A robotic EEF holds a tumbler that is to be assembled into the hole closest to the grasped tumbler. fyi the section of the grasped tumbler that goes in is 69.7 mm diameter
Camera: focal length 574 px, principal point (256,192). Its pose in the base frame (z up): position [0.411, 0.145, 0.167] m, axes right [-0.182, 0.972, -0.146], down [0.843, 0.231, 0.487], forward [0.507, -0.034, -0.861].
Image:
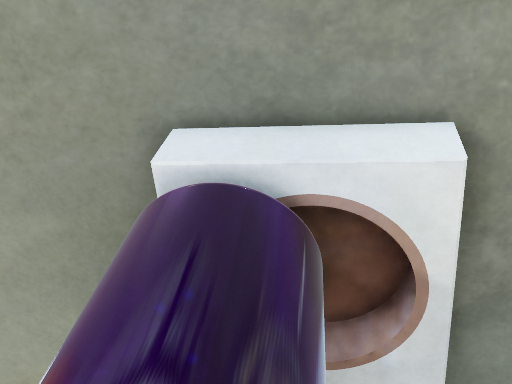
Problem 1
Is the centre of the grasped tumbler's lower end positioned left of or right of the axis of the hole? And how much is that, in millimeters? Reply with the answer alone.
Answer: 33.1 mm left
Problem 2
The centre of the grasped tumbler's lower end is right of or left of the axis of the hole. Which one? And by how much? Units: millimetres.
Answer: 33.1 mm left
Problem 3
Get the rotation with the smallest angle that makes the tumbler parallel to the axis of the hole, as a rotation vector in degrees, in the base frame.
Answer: [2, -4, 0]
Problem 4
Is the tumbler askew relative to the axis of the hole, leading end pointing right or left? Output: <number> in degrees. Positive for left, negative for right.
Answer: 2
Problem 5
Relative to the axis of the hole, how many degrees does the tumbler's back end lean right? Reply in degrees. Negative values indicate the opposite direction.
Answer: 2
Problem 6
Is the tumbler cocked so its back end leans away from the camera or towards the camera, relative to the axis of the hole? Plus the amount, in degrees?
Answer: 4° away
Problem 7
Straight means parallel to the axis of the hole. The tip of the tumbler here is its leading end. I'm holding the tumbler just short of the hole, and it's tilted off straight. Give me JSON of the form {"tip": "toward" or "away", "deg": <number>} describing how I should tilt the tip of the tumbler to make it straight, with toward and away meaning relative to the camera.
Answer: {"tip": "away", "deg": 4}
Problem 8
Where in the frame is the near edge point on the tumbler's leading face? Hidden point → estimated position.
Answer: (236,182)
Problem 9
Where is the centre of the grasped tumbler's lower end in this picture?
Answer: (225,259)
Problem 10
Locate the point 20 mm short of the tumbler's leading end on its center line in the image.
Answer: (215,299)
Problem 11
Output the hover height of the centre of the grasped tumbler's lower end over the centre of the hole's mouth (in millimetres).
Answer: 3.4
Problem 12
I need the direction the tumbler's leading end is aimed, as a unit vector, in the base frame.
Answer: [-0.08, -0.04, -1.00]
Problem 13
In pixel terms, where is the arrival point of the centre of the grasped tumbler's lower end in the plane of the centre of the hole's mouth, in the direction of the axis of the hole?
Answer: (227,253)
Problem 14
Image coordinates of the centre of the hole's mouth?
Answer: (314,290)
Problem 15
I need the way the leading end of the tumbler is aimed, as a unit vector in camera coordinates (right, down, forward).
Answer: [0.12, -0.56, 0.82]
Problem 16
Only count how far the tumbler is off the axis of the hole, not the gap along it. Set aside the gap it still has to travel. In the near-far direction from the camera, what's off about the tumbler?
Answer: It's too near the camera.
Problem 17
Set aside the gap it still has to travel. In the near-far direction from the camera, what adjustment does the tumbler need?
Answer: Move it farther from the camera.
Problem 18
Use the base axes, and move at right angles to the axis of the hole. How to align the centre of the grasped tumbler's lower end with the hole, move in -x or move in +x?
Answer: +x
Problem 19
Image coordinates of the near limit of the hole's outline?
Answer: (335,208)
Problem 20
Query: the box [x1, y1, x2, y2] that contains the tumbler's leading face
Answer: [134, 180, 320, 325]
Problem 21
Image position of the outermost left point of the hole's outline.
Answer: (218,270)
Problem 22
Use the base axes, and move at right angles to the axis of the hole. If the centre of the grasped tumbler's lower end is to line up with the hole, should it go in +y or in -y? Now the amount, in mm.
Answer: 33.4 mm +y
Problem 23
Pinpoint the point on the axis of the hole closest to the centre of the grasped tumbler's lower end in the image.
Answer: (314,296)
